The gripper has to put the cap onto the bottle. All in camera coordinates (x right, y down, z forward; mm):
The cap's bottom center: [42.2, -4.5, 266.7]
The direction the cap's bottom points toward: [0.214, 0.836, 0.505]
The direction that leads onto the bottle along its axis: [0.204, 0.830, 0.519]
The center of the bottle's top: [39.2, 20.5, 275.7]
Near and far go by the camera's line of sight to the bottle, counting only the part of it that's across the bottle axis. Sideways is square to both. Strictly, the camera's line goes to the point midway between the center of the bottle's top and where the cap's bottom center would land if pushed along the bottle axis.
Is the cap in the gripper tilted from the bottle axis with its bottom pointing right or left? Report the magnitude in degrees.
Right, 1 degree

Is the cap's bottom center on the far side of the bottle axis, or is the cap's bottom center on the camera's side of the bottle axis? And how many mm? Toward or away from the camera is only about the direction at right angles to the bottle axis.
Far side, 5.9 mm

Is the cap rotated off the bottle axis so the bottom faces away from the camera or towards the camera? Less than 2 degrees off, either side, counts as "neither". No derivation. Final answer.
neither

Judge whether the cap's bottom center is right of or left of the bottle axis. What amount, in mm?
Right, 8.0 mm
